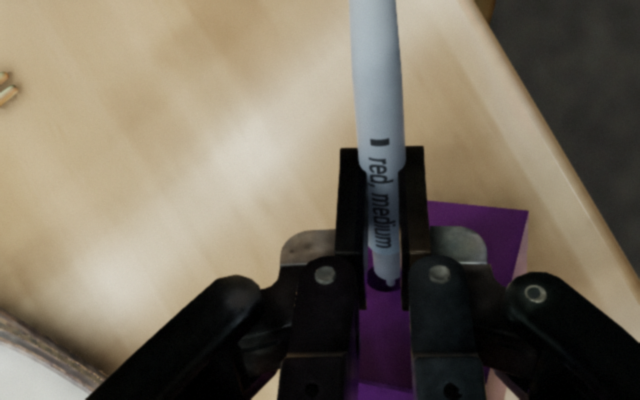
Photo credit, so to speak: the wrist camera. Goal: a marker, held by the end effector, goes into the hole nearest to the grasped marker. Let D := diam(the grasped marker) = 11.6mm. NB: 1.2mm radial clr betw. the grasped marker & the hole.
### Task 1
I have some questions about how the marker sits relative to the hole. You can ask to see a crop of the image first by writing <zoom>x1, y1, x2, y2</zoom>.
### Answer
<zoom>300, 150, 520, 370</zoom>
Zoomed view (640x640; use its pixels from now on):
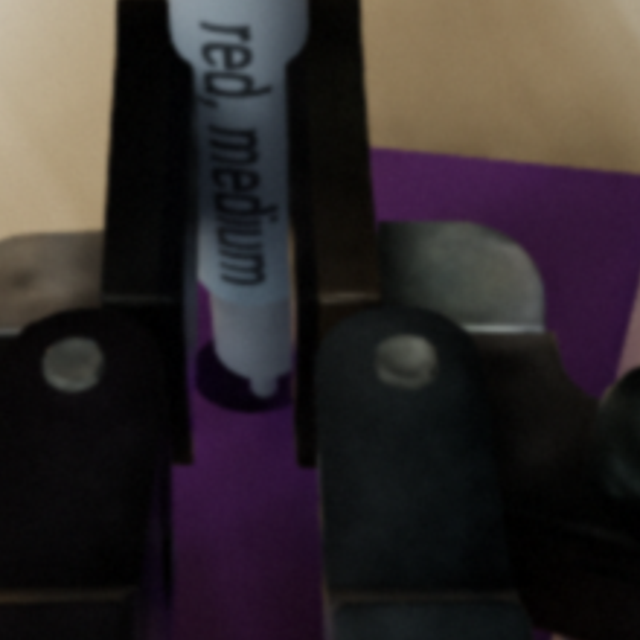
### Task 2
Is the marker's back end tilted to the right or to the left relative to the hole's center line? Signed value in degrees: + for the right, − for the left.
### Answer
1
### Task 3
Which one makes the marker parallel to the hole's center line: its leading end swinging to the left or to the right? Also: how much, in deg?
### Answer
1° right
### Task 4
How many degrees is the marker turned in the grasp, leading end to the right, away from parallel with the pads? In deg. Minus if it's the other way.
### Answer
1
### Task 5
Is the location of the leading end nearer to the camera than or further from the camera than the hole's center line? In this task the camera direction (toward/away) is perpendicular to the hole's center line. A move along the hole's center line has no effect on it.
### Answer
Nearer
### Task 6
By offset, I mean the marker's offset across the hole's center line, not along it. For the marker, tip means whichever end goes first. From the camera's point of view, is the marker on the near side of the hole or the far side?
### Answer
The near side.
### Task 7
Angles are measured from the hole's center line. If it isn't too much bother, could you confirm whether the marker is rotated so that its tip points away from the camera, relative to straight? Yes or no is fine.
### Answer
Yes
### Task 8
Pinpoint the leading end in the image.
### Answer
(264, 391)
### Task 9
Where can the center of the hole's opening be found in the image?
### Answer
(257, 367)
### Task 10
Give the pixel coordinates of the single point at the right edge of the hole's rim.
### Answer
(324, 361)
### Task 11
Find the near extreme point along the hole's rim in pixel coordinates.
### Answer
(261, 412)
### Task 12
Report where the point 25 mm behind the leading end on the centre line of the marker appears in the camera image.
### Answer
(254, 240)
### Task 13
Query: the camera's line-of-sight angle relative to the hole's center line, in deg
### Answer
50
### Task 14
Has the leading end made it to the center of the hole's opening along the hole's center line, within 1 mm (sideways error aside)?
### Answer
Yes
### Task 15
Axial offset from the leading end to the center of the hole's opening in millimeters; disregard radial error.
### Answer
0 mm
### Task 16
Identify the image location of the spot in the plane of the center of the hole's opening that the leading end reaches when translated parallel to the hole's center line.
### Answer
(264, 393)
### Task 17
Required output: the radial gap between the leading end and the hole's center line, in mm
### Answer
4
